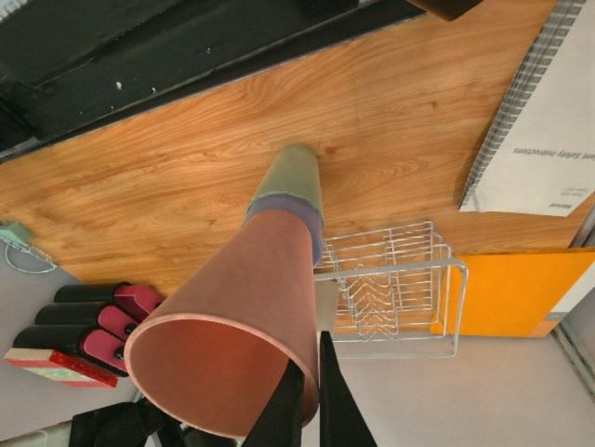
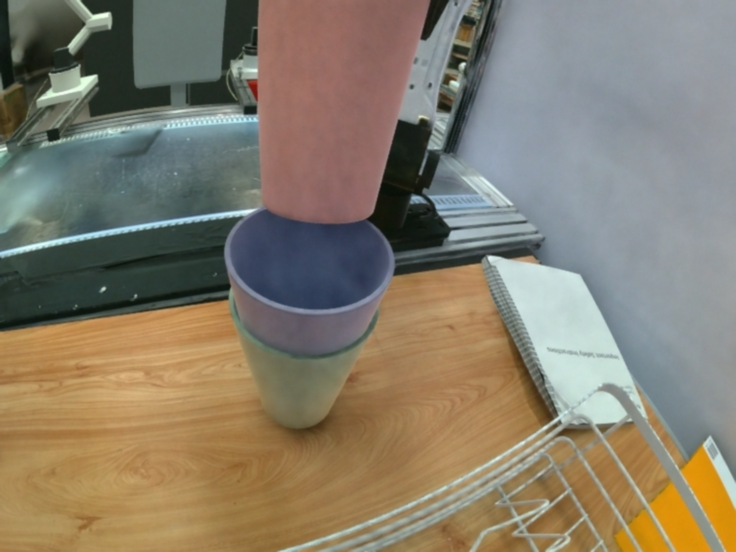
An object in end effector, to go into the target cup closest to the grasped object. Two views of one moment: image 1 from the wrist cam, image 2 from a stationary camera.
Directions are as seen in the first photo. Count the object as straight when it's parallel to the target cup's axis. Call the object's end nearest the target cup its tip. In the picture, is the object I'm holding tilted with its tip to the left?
No
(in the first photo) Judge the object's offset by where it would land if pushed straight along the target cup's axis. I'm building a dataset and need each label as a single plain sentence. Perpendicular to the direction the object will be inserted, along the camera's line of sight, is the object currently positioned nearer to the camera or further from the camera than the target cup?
It is positioned nearer to the camera.
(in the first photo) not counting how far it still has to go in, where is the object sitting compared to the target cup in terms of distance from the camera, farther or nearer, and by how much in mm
nearer, 25 mm
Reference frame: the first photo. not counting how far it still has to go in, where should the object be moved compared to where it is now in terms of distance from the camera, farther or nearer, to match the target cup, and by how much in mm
farther, 25 mm
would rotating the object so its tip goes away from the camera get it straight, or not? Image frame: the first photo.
no
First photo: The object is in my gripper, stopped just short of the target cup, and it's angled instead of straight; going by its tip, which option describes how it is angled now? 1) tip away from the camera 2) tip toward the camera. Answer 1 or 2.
1
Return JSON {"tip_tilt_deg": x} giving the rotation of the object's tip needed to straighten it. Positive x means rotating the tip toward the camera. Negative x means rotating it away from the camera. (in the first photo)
{"tip_tilt_deg": 16.2}
